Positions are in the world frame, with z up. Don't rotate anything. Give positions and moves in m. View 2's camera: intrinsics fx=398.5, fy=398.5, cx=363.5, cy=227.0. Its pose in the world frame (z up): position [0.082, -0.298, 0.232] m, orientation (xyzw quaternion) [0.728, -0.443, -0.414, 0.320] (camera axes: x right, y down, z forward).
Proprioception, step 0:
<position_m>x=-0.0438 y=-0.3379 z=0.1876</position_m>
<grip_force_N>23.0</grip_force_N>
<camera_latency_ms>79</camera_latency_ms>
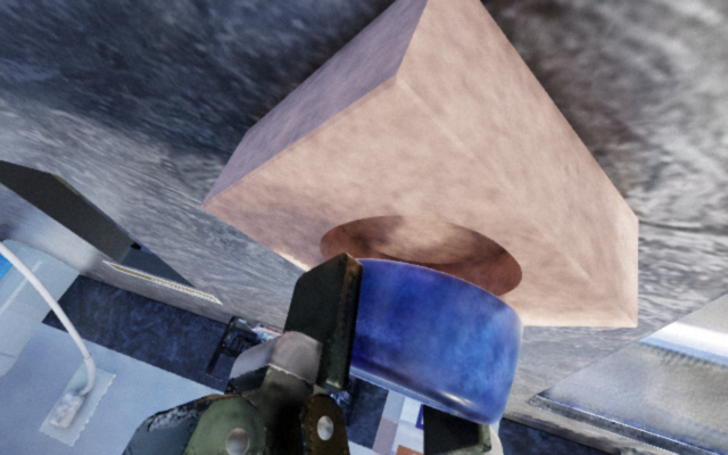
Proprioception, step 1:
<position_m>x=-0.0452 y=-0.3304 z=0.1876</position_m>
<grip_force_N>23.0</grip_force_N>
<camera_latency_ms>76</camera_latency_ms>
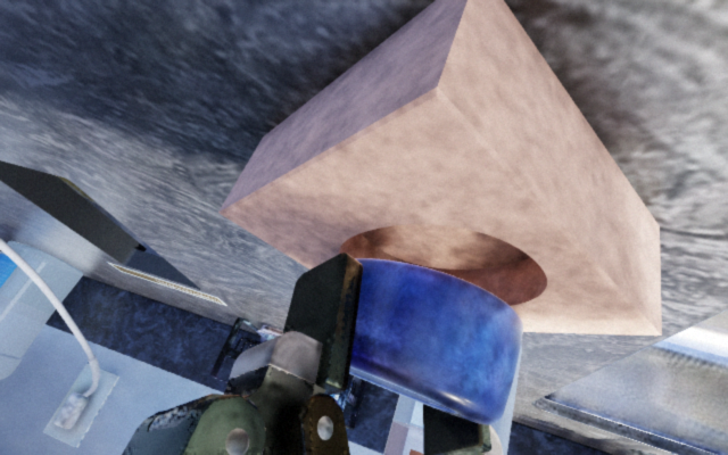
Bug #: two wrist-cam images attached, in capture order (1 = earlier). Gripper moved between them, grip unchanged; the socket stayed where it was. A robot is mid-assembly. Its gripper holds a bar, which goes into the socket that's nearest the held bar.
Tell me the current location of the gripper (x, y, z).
x=-0.0452 y=-0.3304 z=0.1876
